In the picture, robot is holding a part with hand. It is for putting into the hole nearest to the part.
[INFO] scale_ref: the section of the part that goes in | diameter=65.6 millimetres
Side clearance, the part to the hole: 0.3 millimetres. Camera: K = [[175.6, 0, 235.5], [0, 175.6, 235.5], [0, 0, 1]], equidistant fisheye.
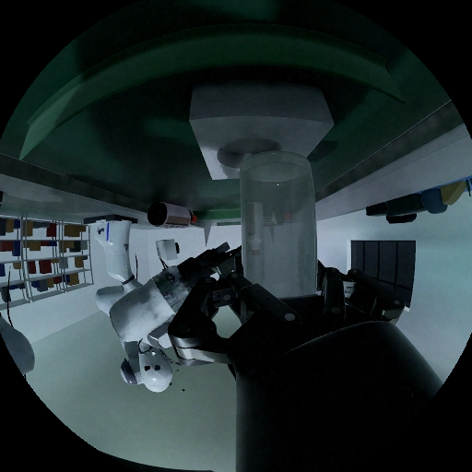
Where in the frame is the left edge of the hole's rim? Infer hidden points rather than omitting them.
(217, 160)
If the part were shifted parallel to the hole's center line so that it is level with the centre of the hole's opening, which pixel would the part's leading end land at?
(272, 152)
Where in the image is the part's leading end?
(274, 165)
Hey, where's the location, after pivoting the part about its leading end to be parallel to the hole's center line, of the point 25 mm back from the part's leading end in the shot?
(277, 191)
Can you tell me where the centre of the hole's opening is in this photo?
(250, 155)
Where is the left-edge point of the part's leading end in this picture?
(240, 168)
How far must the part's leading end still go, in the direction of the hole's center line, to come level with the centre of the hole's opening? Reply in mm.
14.6 mm
